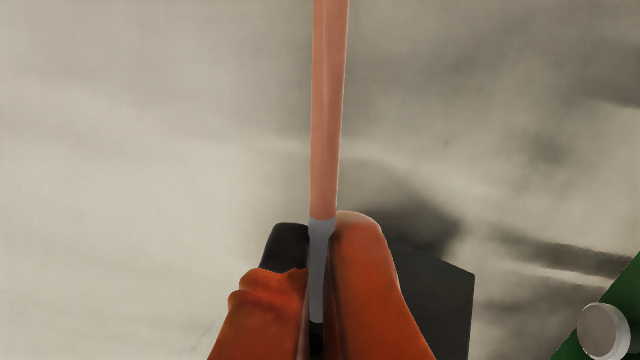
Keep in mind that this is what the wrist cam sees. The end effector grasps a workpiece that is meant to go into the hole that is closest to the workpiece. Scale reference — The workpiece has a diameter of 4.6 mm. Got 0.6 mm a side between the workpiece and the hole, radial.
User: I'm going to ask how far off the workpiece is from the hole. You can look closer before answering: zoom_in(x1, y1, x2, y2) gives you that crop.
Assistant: zoom_in(250, 190, 420, 360)
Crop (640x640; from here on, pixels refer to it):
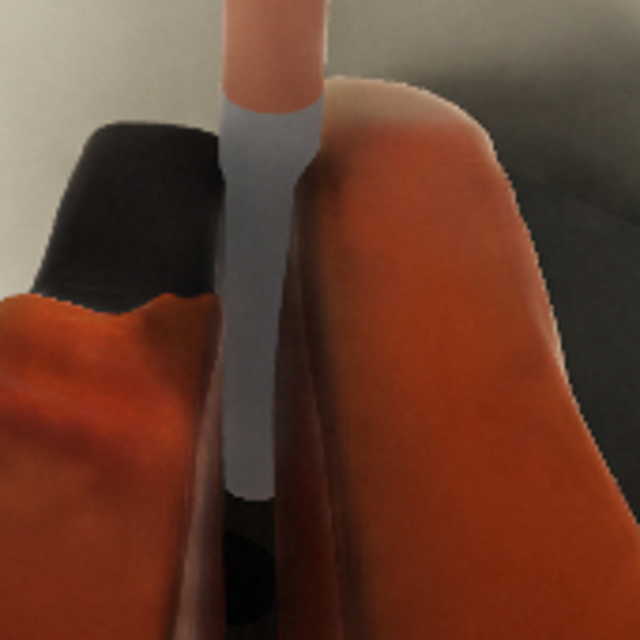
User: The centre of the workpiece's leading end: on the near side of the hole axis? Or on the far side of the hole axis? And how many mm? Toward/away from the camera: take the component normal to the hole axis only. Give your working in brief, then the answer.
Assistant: Leading end at (255, 480), hole at (230, 576)
Gap along the axis ≈ 8.0 mm
Pushed straight in, it lands at (222, 576)
Its miss has a component of 2.9 px to the near side
Scale that way ≈ 15.16 px/mm
Offset = 2.9 / 15.16 = 0.2 mm
Answer: 0.2 mm to the near side
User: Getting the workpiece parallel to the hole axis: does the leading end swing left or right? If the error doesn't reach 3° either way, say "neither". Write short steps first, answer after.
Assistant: Leading end at (255, 480)
20 mm back along its center line: (268, 178)
If it were straight, that would be at (356, 191)
The difference has a component of 86.9 px left
At about 21.85 px/mm, that's 86.9 / 21.85 = 4.0 mm
Its tail end leans asin(4.0 / 20) = 12° that way, so its leading end points right
Answer: Left
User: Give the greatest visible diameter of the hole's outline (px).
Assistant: 108
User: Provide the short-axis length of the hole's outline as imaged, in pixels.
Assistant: 88
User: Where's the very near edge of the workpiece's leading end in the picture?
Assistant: (244, 514)
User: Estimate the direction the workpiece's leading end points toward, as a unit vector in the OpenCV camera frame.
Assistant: [-0.03, 0.86, 0.51]
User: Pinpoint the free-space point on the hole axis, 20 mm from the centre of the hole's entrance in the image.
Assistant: (322, 316)
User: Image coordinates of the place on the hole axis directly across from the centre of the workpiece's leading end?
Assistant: (264, 480)
